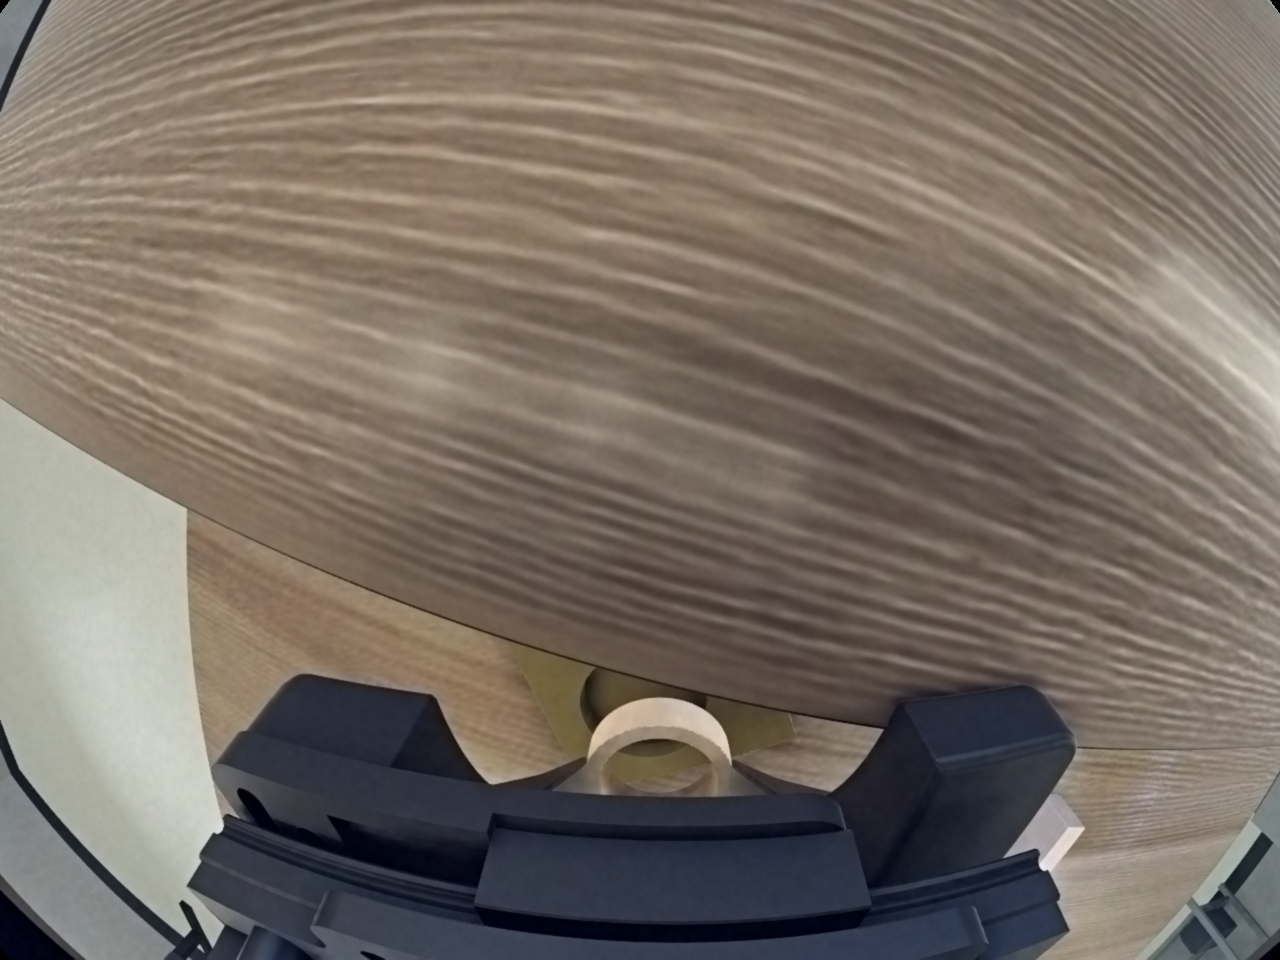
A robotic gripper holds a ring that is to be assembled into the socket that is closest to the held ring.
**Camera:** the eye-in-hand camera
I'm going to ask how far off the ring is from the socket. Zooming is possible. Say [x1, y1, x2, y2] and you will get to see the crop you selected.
[570, 570, 860, 860]
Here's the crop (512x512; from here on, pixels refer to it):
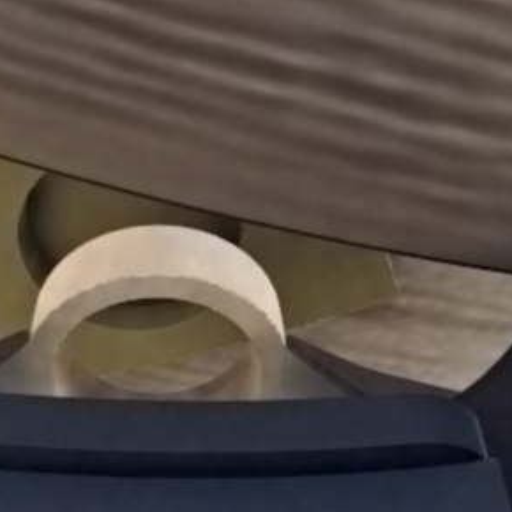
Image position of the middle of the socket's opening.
(129, 243)
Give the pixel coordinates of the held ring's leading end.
(157, 323)
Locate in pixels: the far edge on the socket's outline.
(117, 329)
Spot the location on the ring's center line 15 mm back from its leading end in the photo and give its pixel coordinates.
(156, 378)
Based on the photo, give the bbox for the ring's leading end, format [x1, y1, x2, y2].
[35, 224, 279, 409]
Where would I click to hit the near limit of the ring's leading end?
(173, 223)
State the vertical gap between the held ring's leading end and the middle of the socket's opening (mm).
34.8 mm
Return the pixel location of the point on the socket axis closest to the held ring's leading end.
(110, 345)
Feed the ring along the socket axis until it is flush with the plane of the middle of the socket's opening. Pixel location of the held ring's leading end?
(168, 222)
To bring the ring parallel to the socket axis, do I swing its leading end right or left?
Right
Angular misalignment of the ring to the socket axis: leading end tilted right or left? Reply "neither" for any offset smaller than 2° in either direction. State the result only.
Left
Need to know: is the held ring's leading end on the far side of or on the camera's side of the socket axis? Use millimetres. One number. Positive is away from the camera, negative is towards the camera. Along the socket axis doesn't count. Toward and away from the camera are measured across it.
-6.4
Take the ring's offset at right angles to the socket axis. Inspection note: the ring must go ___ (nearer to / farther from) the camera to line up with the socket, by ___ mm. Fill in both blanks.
Farther from, 6.4 mm
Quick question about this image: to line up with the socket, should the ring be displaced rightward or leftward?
It should be displaced leftward.
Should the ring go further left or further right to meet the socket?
left
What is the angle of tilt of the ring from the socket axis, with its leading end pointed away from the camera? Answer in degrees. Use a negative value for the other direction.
1
